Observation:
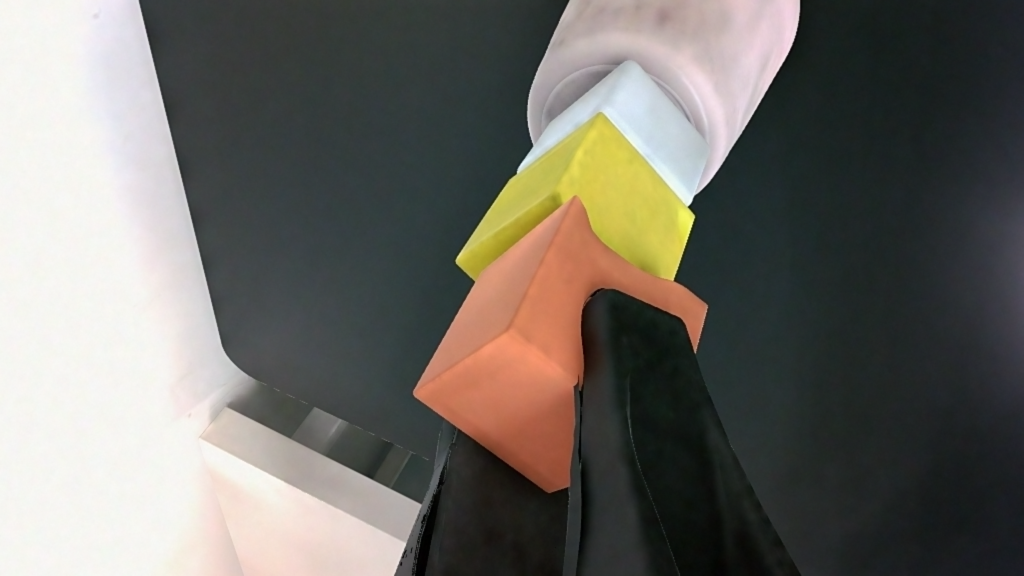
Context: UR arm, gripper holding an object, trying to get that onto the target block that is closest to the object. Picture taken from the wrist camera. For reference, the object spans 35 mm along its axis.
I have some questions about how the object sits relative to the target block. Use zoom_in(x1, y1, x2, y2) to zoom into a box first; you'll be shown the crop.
zoom_in(340, 16, 900, 576)
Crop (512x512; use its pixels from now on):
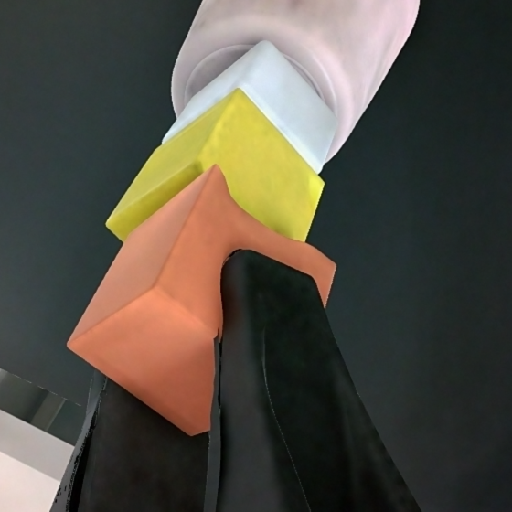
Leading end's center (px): (227, 247)
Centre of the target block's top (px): (195, 247)
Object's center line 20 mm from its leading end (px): (199, 313)
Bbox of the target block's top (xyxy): [101, 163, 298, 315]
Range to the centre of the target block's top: 15.6 cm
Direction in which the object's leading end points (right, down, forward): [0.36, -0.69, 0.63]
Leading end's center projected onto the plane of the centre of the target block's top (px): (230, 241)
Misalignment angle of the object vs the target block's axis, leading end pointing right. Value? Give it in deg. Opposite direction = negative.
-1
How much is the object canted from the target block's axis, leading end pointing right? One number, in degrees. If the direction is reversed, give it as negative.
-1
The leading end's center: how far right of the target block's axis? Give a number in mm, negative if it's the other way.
7
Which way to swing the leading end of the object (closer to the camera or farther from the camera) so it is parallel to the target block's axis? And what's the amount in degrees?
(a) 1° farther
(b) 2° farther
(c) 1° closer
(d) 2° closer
b
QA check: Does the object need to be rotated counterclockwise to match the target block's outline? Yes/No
No
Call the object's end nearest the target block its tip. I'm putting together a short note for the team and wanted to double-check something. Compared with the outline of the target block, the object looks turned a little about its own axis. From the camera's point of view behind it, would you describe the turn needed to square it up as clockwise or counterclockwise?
Clockwise
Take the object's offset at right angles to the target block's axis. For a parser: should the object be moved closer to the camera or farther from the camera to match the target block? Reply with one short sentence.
It should be moved farther from the camera.
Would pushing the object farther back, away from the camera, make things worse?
No
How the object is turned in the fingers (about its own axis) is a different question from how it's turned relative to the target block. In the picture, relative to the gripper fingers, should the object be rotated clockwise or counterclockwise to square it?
It should be rotated clockwise.
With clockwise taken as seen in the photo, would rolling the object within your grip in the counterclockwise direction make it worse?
Yes
